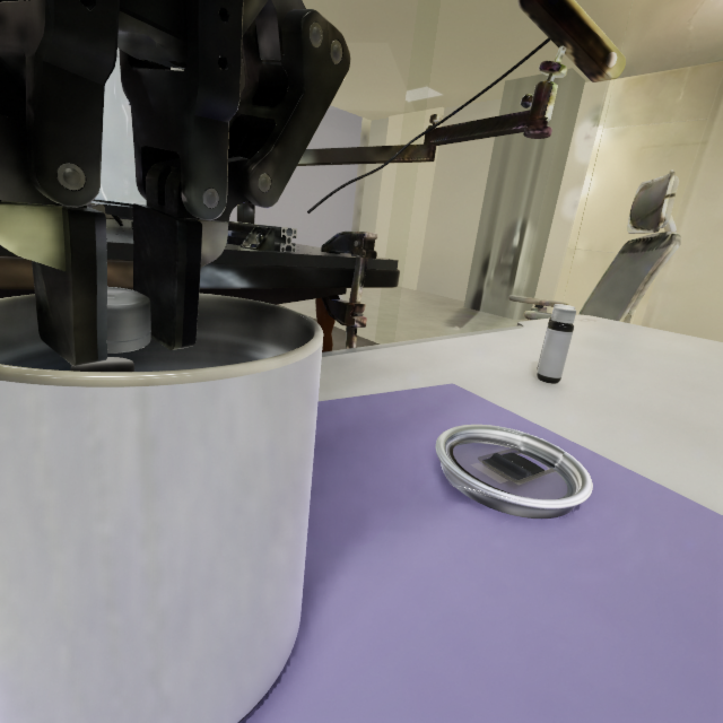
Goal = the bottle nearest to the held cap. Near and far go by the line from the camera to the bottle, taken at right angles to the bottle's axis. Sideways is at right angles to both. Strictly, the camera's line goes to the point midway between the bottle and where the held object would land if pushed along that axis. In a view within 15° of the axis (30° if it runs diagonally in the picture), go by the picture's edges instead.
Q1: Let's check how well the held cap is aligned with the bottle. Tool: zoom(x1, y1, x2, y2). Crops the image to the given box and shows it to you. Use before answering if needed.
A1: zoom(30, 260, 160, 390)
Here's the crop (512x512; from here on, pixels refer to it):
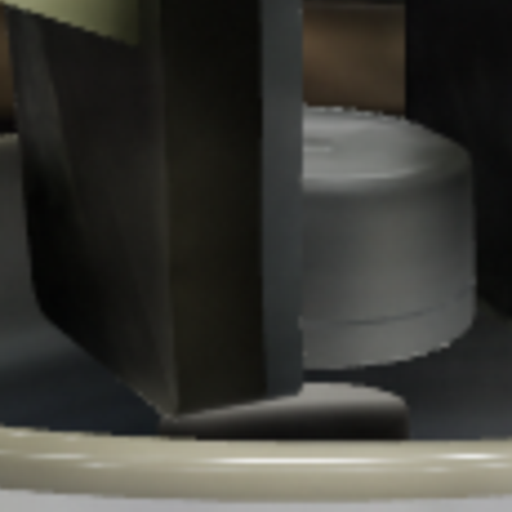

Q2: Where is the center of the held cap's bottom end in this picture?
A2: (314, 314)

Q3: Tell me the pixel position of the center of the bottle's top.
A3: (287, 415)

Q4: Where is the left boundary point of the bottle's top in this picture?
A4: (156, 423)

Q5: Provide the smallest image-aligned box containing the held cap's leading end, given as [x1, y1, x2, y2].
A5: [139, 265, 473, 370]

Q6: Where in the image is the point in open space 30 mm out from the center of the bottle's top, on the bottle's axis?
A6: (252, 8)

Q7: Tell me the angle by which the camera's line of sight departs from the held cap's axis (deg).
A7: 68°

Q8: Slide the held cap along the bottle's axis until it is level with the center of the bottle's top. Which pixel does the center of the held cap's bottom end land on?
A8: (321, 407)

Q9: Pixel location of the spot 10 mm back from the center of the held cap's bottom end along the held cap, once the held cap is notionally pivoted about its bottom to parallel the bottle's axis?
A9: (304, 183)

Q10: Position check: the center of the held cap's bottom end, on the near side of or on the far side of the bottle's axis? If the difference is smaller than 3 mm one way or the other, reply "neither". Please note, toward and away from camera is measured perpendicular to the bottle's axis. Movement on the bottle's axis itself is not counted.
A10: neither

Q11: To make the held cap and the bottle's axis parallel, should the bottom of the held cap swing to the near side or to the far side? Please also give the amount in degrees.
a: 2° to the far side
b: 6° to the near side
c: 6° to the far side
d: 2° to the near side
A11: b

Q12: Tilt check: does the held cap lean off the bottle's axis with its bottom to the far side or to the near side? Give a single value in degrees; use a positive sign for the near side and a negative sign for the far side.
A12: -6
